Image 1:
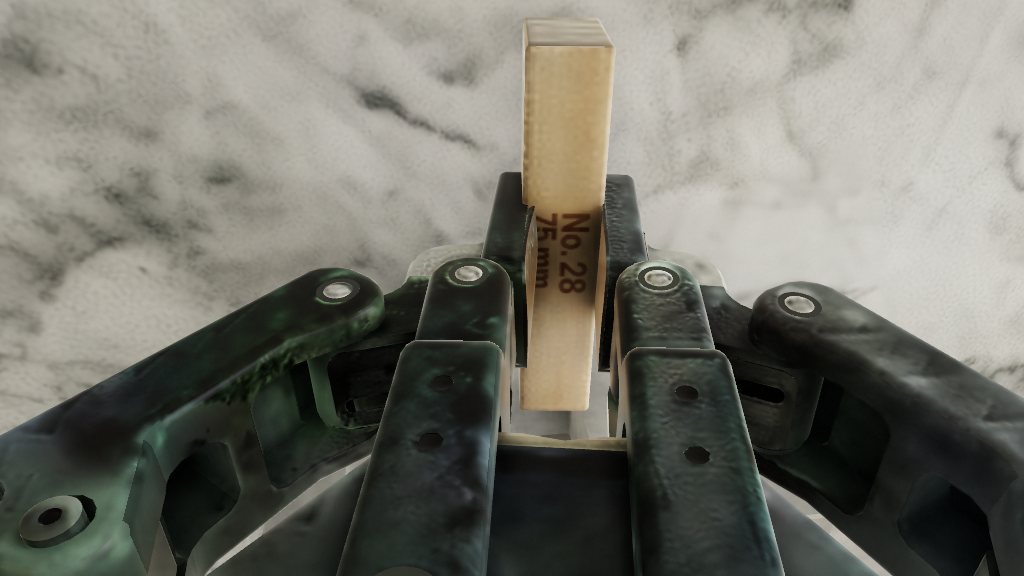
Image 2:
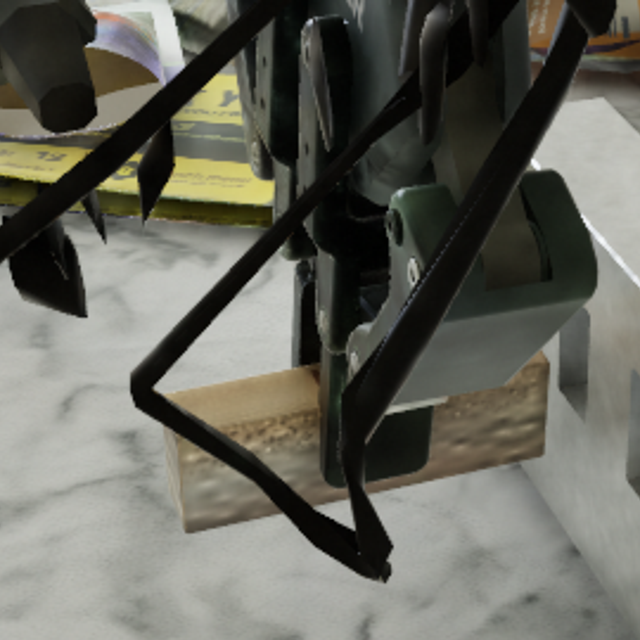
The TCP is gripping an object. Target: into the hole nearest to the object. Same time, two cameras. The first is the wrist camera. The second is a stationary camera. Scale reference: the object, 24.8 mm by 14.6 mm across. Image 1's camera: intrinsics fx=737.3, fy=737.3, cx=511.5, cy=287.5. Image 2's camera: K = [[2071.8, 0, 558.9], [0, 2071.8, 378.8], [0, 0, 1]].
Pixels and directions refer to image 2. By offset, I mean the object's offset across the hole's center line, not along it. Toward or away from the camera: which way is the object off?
Away from the camera

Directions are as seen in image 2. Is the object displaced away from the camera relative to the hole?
Yes

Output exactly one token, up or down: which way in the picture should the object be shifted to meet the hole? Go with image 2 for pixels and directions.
up

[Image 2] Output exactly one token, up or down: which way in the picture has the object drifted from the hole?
down
